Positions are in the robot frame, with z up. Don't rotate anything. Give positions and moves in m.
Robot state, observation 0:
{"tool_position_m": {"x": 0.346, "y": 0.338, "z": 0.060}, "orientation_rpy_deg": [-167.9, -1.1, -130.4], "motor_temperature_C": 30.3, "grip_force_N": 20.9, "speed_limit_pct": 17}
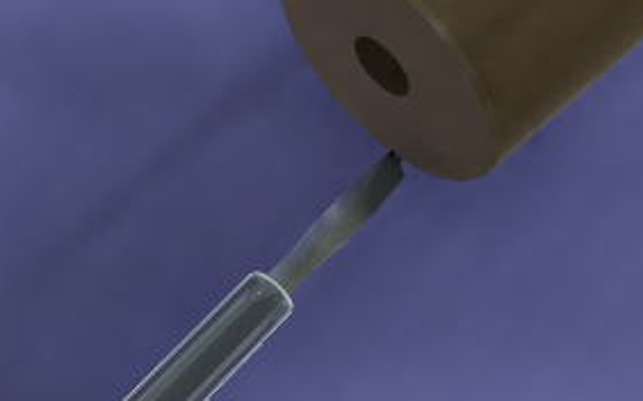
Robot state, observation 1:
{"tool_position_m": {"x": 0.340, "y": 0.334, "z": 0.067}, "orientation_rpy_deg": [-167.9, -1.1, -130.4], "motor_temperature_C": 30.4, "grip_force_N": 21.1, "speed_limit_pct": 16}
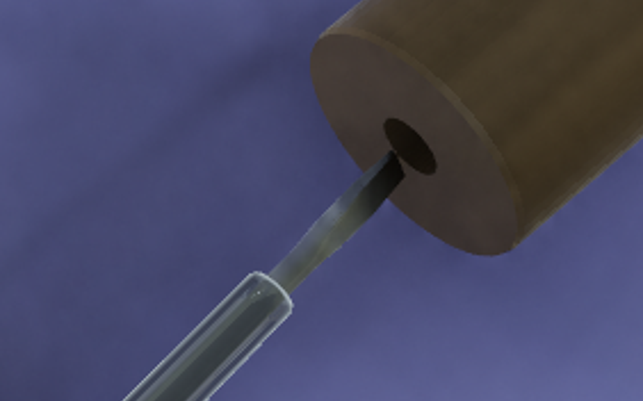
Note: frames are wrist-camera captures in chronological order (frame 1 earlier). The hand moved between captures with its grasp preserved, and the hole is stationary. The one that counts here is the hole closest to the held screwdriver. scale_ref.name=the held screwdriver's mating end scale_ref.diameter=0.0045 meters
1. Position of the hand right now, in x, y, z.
{"x": 0.340, "y": 0.334, "z": 0.067}
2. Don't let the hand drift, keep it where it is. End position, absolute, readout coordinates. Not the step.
{"x": 0.340, "y": 0.334, "z": 0.067}
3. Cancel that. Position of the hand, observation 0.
{"x": 0.346, "y": 0.338, "z": 0.060}
